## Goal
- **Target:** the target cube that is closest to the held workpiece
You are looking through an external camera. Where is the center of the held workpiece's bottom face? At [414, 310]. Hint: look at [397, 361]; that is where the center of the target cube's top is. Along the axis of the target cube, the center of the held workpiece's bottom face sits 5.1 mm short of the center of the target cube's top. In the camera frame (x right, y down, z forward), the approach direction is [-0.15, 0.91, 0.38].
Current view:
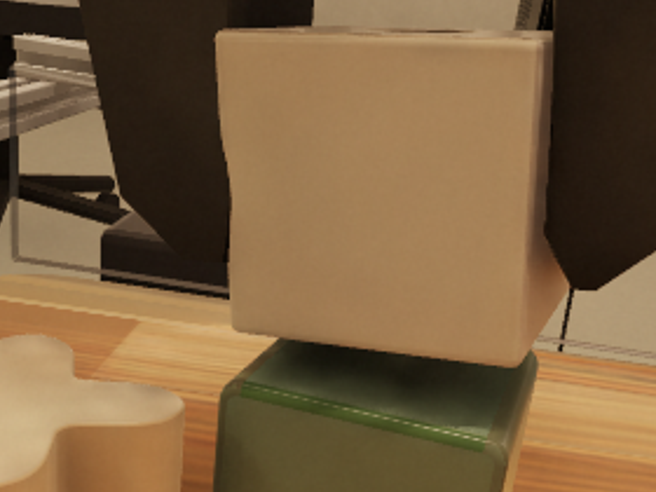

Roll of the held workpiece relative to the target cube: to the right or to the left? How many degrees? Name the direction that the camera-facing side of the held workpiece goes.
Left, 5.7°
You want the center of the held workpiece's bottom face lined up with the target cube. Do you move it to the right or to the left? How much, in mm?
Left, 1.0 mm
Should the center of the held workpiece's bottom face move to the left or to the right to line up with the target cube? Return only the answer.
Left
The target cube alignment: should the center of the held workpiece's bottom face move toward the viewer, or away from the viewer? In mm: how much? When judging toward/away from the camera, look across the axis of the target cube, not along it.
Toward, 3.2 mm
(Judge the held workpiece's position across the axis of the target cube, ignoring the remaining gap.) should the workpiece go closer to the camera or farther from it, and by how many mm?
closer to the camera, 3.2 mm
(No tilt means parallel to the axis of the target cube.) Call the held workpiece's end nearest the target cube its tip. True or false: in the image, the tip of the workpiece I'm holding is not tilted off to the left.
True
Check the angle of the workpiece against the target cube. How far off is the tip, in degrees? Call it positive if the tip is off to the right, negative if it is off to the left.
+7.5°
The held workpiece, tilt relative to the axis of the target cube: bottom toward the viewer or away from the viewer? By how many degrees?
Toward, 1.1°
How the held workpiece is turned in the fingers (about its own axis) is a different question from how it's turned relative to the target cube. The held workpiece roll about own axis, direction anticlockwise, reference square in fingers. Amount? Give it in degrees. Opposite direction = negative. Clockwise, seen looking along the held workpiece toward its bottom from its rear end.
-6.2
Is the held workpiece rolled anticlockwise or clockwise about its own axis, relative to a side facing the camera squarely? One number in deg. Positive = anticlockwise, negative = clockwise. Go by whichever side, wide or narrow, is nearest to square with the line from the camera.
-18.4
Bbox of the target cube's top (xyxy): [218, 298, 540, 447]
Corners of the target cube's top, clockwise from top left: [218, 380], [315, 298], [540, 346], [508, 447]
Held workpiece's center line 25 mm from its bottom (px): [417, 74]
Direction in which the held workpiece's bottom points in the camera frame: [-0.02, 0.93, 0.36]
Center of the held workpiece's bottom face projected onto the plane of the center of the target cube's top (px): [408, 352]
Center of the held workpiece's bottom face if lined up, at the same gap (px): [403, 318]
